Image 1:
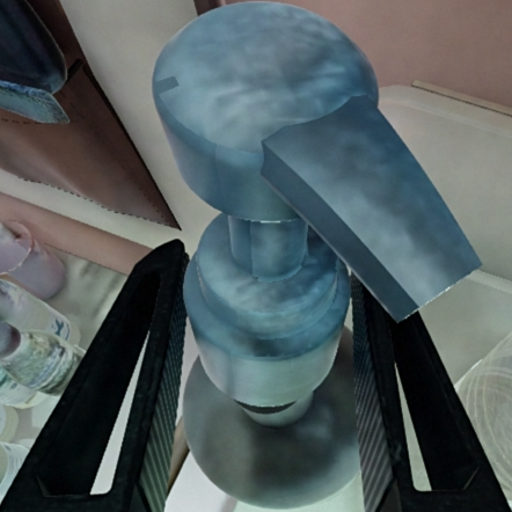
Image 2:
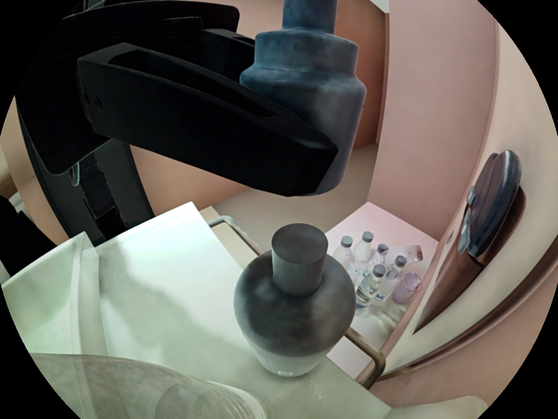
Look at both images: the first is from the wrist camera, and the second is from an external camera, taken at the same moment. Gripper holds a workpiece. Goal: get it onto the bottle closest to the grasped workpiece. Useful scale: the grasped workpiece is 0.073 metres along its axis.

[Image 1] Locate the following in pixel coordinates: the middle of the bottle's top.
(267, 371)
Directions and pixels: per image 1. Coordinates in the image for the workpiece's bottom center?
(269, 341)
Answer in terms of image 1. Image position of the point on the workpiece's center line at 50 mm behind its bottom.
(268, 192)
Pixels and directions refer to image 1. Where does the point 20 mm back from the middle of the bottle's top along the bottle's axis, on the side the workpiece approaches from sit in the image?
(258, 353)
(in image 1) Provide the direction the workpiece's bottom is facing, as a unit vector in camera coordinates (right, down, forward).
[-0.12, 0.50, 0.86]
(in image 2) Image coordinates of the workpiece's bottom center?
(294, 164)
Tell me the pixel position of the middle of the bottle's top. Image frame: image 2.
(300, 241)
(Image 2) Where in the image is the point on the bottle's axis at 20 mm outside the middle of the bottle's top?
(302, 201)
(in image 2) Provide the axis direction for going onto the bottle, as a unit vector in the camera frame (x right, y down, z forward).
[0.02, 0.80, 0.59]
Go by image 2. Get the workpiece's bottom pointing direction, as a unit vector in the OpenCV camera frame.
[-0.05, 0.70, 0.72]
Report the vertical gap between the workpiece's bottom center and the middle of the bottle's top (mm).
35 mm
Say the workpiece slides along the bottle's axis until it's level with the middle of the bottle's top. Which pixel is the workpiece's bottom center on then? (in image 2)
(291, 247)
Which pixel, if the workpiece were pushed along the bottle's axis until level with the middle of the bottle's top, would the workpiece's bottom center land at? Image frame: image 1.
(284, 376)
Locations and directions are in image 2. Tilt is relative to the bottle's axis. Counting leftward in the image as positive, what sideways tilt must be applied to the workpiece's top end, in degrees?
5°
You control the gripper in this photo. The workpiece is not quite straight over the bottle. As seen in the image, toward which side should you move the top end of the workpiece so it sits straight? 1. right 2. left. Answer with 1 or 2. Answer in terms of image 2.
2
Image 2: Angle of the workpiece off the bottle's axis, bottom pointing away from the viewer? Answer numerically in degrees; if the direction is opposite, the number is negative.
9
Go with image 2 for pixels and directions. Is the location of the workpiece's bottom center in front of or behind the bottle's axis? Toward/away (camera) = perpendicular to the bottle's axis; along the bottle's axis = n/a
In front
